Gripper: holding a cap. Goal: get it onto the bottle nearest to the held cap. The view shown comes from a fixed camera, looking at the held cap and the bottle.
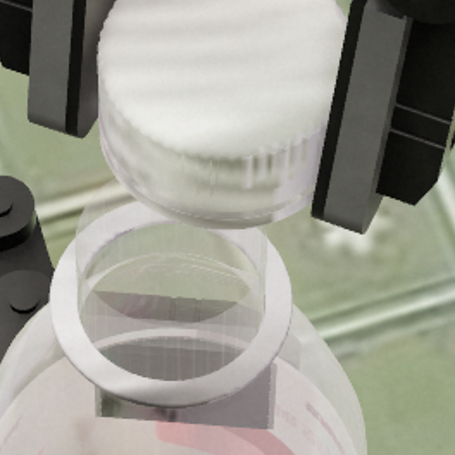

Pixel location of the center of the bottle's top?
(171, 298)
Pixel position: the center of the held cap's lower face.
(224, 125)
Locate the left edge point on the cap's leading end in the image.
(98, 122)
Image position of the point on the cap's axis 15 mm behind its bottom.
(227, 53)
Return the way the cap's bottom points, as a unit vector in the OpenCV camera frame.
[-0.05, 0.52, 0.85]
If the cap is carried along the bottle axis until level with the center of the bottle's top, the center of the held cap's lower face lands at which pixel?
(218, 302)
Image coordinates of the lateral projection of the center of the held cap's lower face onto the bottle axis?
(172, 121)
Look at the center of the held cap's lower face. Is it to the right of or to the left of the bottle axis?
Right
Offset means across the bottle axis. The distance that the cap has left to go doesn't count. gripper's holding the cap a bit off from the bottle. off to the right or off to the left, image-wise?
to the right
